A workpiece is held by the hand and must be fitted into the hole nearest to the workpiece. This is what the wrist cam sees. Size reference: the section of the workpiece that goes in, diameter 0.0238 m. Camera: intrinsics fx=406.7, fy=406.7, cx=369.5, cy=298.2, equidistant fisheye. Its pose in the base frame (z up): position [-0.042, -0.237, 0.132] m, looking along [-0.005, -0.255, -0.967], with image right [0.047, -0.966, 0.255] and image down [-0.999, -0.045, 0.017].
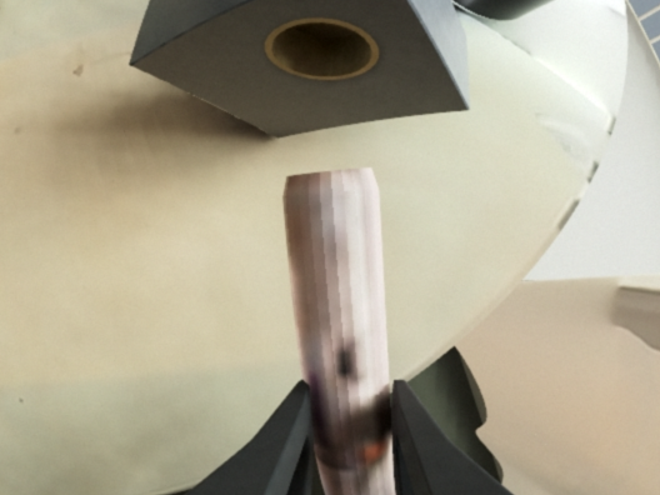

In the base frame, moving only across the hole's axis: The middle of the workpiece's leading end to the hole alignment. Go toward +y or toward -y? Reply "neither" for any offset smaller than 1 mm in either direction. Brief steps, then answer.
Move to the right ≈ -4.6 mm, along [0.00, -0.99, 0.11]
Move further from the camera ≈ 0.3 mm, along [0.00, -0.11, -0.99]
y: -4.6 × -0.99 + 0.3 × -0.11 = 4.5 mm
Answer: +y
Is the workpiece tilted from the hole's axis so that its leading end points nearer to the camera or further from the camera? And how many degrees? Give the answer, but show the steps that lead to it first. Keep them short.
If it were straight, the workpiece would be seen about 73° from end-on
It's seen about 89° from end-on
Its rear end leans 89 - 73 = 16° further from the camera, so its leading end points nearer to the camera
Answer: 16° nearer
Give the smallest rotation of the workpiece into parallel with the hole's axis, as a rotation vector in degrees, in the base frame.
[0, 14, -11]
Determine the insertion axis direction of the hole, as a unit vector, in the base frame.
[1.00, 0.00, 0.00]
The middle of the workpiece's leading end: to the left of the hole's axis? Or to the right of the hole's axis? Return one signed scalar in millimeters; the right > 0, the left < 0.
4.6
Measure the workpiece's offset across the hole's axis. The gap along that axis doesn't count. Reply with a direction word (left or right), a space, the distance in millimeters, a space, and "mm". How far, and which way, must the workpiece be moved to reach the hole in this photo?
left 4.6 mm
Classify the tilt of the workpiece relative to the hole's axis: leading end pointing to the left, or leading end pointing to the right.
left
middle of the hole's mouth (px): [321, 52]
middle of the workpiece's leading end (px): [328, 171]
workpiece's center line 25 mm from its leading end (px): [338, 271]
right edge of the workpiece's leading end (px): [372, 167]
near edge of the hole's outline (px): [323, 22]
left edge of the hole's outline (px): [271, 49]
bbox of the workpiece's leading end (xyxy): [284, 167, 372, 176]
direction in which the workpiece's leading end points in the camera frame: [-0.08, -0.95, -0.29]
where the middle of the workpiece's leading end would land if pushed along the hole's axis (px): [338, 53]
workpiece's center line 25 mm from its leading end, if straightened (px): [322, 274]
